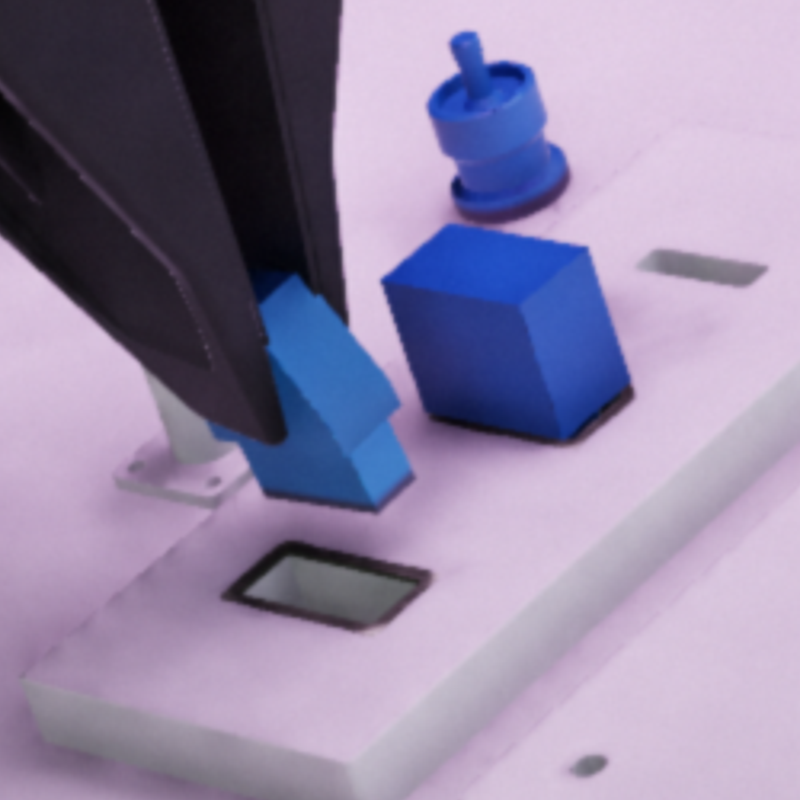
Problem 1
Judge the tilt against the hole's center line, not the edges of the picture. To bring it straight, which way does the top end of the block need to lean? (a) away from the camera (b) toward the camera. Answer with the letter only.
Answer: b
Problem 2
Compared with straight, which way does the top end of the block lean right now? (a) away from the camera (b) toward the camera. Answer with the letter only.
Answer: a
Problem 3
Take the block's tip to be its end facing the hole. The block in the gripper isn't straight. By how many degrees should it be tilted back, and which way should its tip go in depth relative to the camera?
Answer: 2°, tip away from the camera
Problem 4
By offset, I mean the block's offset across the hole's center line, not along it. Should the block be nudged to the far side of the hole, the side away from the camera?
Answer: No
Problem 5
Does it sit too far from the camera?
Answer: Yes.
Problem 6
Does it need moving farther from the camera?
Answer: No.
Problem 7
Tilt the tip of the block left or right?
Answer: Left
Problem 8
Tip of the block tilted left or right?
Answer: Right
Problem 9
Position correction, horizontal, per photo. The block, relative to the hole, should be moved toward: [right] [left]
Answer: Left
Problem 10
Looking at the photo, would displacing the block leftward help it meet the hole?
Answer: Yes
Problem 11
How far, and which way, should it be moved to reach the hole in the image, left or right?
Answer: 4.8 mm left
